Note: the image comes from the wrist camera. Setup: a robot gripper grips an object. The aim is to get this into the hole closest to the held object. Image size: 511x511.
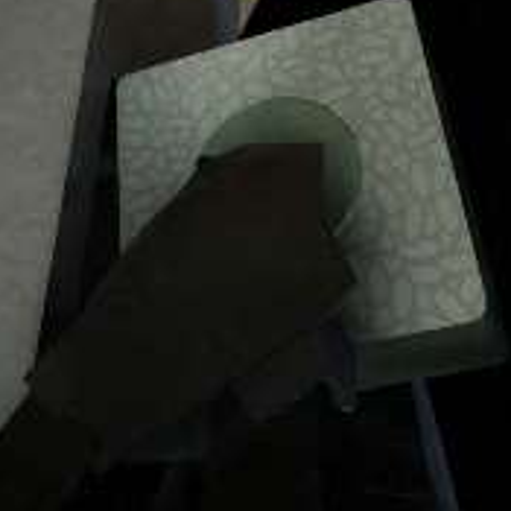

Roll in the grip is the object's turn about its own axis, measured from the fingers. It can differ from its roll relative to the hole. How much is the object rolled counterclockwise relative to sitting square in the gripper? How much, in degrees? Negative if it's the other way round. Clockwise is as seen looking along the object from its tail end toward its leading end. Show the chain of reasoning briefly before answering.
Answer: Across its leading end, its midline runs from x=152, y=114 to x=167, y=406
Square in the fingers, that would run from x=154, y=116 to x=164, y=405
So it's rolled about 2° counterclockwise
So: 2
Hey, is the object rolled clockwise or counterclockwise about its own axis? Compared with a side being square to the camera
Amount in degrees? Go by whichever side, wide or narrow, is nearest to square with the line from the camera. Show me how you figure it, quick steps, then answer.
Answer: Across its leading end, its midline runs from x=152, y=114 to x=167, y=406
Square to the camera, that would run from x=127, y=99 to x=192, y=402
So it's rolled about 23° clockwise
So: Clockwise, 23°
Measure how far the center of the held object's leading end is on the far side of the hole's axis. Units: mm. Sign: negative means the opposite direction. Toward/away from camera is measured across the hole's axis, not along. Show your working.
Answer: Leading end at x=159, y=246, hole at x=134, y=252
Gap along the axis ≈ 3.6 mm
Pushed straight in, it lands at x=132, y=250
Its miss has a component of 2.0 px closer to the camera
Scale that way ≈ 3.52 px/mm
Offset = 2.0 / 3.52 = 0.6 mm
So: -0.6
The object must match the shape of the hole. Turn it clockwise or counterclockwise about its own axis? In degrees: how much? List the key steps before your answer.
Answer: Across its leading end, its midline runs from x=152, y=114 to x=167, y=406
Matched to the hole, that would run from x=159, y=121 to x=158, y=402
So it's rolled about 7° counterclockwise
So: Clockwise, 7°
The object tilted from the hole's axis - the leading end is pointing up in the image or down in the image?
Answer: Down
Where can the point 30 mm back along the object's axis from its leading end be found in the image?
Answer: x=397, y=189
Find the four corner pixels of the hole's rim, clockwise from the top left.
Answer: x=110, y=74, x=181, y=162, x=160, y=440, x=65, y=384
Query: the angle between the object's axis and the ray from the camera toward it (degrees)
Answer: 67°
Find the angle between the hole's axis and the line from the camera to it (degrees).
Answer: 65°
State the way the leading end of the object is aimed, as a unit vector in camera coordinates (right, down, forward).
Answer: [-0.93, 0.27, 0.24]
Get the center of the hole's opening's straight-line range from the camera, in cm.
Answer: 10.9 cm
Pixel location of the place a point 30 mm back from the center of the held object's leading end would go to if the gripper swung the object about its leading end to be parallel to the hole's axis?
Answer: x=402, y=212
